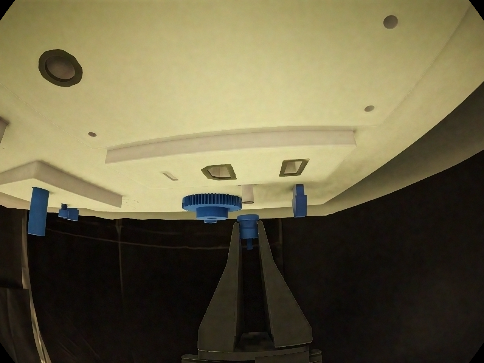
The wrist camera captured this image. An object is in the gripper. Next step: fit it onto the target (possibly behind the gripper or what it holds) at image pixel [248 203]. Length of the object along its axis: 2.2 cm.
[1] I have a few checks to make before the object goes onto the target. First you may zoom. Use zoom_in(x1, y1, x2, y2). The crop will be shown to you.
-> zoom_in(190, 170, 290, 270)
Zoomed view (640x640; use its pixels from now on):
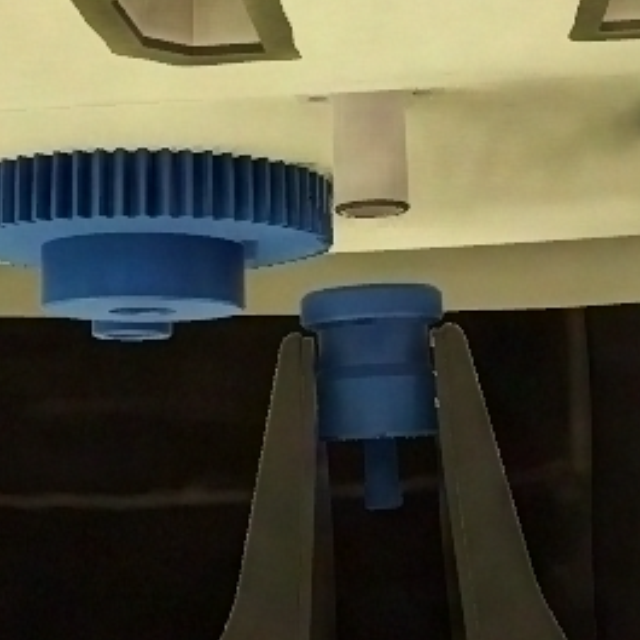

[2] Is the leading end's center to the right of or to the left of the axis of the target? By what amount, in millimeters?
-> left, 0.5 mm

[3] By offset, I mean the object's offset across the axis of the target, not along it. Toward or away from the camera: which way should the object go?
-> Away from the camera

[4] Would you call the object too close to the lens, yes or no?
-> Yes
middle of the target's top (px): (372, 211)
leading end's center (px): (370, 292)
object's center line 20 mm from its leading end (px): (381, 484)
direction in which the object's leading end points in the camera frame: [-0.05, -0.95, 0.30]
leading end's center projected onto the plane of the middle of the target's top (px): (366, 200)
